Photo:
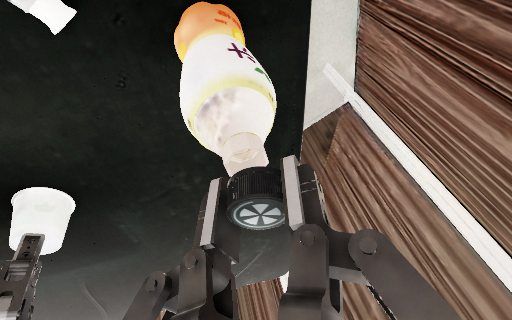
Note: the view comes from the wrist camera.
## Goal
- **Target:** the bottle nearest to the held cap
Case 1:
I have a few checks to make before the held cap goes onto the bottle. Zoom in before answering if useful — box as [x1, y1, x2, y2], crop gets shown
[190, 70, 350, 230]
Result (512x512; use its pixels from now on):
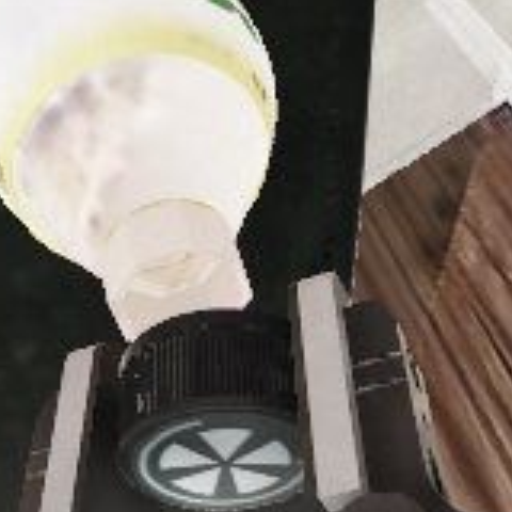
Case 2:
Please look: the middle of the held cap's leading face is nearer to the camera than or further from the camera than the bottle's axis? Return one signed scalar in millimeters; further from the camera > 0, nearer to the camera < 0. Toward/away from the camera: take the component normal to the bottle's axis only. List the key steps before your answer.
Leading end at x=222, y=372, bottle at x=181, y=301
Gap along the axis ≈ 20.9 mm
Pushed straight on, it lands at x=191, y=279
Its miss has a component of 17.7 px nearer to the camera
Scale that way ≈ 3.91 px/mm
Offset = 17.7 / 3.91 = 4.5 mm
So: -4.5
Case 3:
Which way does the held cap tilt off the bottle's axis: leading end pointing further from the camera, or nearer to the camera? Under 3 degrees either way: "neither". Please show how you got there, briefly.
Leading end at x=222, y=372
10 mm back along its center line: x=224, y=427
If it were straight, that would be at x=239, y=423
The difference has a component of 0.4 px further from the camera
At about 3.78 px/mm, that's 0.4 / 3.78 = 0.1 mm
Its back end leans asin(0.1 / 10) = 1° that way, so its leading end points nearer to the camera
So: neither
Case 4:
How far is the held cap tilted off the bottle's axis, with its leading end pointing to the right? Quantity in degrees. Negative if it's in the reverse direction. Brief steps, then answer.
Leading end at x=222, y=372
10 mm back along its center line: x=224, y=427
If it were straight, that would be at x=239, y=423
The difference has a component of 15.2 px to the left
At about 6.77 px/mm, that's 15.2 / 6.77 = 2.2 mm
Its back end leans asin(2.2 / 10) = 13° that way, so its leading end points to the right
So: 13
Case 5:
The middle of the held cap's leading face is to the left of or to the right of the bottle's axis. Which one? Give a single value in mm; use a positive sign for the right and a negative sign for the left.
2.8
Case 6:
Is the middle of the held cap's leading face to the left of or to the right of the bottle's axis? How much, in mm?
right, 2.8 mm
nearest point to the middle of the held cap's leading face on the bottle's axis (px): x=210, y=393
